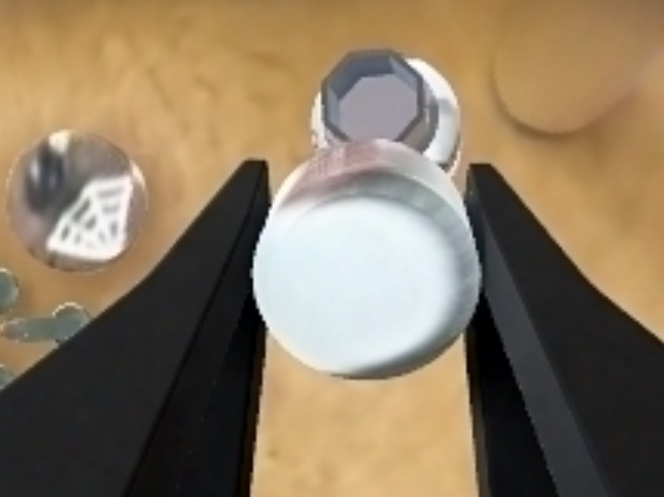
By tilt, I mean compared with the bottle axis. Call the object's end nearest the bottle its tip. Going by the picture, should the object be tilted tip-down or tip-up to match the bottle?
tip-down

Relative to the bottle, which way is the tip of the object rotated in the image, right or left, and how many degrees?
Left, 6 degrees

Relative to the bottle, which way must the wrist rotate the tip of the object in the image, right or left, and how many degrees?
Right, 6 degrees

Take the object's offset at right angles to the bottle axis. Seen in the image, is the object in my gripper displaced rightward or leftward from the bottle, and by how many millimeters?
Rightward, 4.7 mm

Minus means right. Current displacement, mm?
-4.7 mm

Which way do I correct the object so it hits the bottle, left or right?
left

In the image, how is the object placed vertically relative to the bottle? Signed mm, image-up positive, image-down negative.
-29.1 mm
